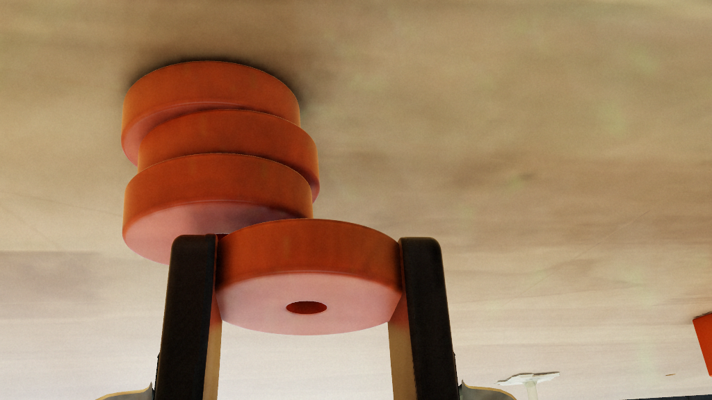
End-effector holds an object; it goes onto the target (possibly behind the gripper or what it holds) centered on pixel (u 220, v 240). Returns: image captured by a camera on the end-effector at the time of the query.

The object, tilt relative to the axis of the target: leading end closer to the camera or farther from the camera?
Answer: Farther
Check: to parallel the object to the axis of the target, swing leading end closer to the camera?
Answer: Yes
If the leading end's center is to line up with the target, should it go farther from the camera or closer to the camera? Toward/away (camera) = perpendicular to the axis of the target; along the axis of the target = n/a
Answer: Farther
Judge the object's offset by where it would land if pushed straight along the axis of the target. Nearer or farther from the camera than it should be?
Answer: nearer
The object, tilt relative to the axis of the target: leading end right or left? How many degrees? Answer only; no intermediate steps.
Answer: 4° right
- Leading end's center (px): (308, 257)
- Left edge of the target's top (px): (122, 244)
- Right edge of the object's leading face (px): (404, 259)
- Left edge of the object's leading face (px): (209, 255)
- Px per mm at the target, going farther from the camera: 1.9
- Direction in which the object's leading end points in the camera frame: [-0.02, -0.89, 0.46]
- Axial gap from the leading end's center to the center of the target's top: 6 mm
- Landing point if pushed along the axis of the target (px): (306, 228)
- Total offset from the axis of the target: 17 mm
